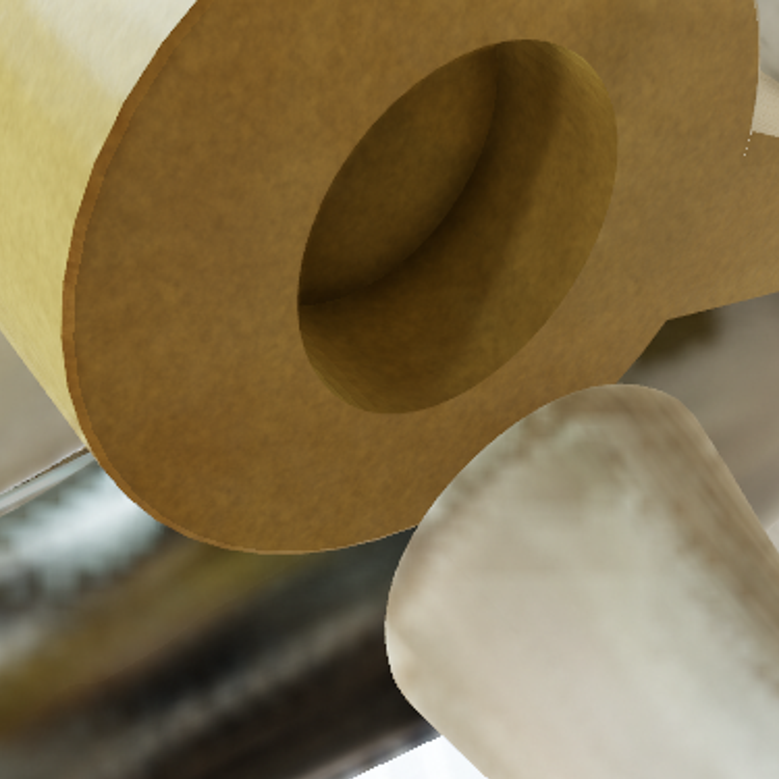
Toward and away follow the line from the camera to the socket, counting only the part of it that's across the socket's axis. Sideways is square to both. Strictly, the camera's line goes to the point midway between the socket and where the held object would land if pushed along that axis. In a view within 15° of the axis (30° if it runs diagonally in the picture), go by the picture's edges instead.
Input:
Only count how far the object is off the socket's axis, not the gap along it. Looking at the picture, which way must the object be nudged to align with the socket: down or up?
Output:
Up

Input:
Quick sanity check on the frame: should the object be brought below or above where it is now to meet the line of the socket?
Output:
Above

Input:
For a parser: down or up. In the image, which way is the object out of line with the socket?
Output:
down
